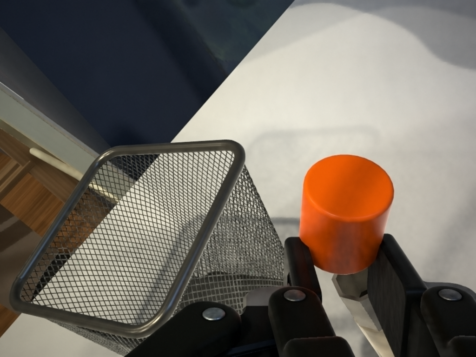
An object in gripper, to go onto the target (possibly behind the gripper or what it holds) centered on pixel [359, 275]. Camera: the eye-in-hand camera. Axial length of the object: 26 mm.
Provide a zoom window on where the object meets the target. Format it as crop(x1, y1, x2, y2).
crop(270, 180, 440, 350)
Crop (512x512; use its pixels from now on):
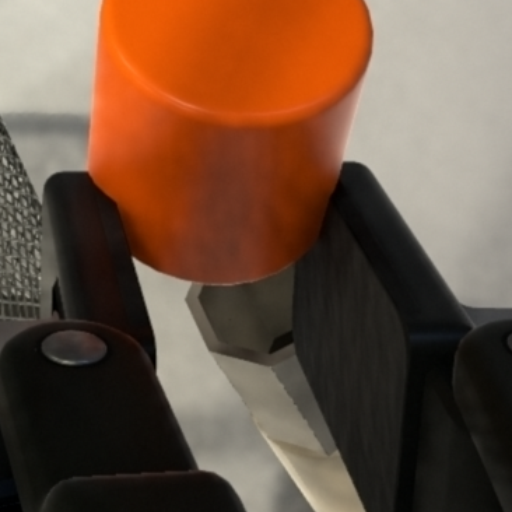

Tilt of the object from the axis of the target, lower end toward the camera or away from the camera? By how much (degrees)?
10 deg away

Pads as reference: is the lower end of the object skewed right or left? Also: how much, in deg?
1 deg right

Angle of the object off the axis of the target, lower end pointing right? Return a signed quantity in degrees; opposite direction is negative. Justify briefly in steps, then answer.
Lower end at [206, 187]
20 mm back along its center line: [228, 60]
If it were straight, that would be at [134, 70]
The difference has a component of 85.3 px right
At about 10.78 px/mm, that's 85.3 / 10.78 = 7.9 mm
Its upper end leans asin(7.9 / 20) = 23° that way, so its lower end points left
So: -23
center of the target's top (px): [269, 287]
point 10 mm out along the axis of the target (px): [239, 238]
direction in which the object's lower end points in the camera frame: [0.03, 0.67, 0.74]
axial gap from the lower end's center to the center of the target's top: 20.1 mm
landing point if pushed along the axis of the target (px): [269, 287]
